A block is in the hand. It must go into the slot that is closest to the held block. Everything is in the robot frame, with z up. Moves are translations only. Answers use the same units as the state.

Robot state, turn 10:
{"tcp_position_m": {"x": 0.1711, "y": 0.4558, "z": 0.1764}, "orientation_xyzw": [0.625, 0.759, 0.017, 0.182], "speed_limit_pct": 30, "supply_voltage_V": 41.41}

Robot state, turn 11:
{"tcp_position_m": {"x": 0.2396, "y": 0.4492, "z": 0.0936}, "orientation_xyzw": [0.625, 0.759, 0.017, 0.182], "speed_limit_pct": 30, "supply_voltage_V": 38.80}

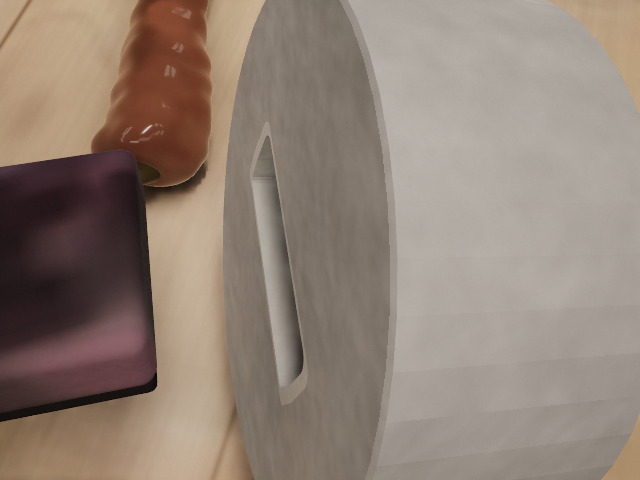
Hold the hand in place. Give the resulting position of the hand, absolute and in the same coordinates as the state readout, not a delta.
{"x": 0.2396, "y": 0.4492, "z": 0.0936}
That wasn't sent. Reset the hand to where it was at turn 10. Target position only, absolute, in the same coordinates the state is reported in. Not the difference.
{"x": 0.1711, "y": 0.4558, "z": 0.1764}
